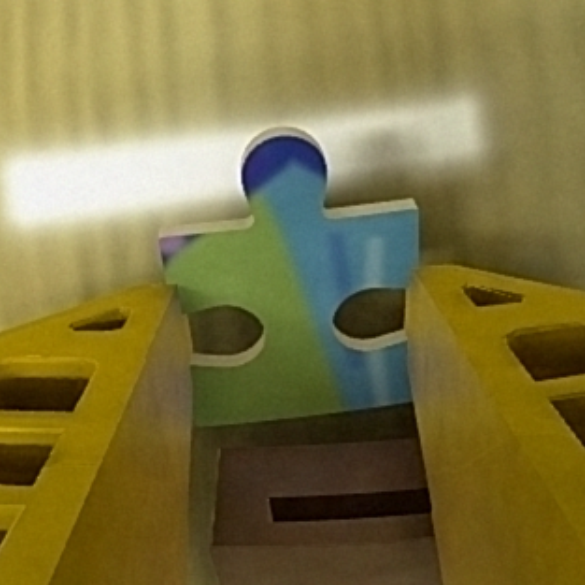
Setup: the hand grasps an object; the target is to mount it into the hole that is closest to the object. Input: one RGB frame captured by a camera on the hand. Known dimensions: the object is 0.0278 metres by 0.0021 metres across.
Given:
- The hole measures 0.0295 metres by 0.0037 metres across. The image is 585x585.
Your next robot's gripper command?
Tilt the object's rear end 5 degrees toward the camera, pivoting on its leading end. Turn it 6 degrees clockwise, as seen from its rear end. Move the object 9.9 mm right and 12.9 mm toward the camera. Then push it straight in.
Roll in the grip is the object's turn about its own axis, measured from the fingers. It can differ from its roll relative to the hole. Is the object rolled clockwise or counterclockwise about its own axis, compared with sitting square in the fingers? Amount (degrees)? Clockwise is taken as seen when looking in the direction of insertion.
counterclockwise, 3 degrees
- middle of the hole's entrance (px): (393, 503)
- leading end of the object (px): (306, 410)
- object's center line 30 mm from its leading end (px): (287, 212)
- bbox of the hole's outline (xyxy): [267, 478, 519, 522]
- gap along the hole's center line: 3.3 mm
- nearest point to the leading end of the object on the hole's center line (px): (393, 488)
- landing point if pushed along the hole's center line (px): (308, 425)
